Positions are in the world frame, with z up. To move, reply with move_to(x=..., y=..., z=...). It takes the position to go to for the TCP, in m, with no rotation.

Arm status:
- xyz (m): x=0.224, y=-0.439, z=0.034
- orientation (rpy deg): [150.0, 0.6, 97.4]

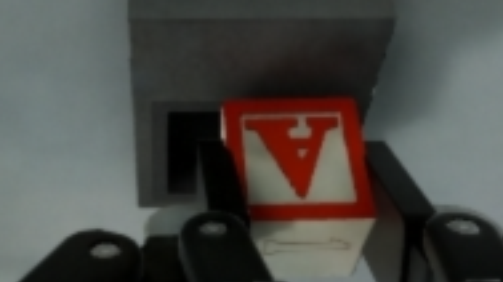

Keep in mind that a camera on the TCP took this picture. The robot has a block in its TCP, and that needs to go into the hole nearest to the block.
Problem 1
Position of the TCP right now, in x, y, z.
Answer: x=0.224, y=-0.439, z=0.034
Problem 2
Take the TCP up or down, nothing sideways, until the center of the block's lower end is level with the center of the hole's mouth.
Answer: move_to(x=0.224, y=-0.439, z=0.032)
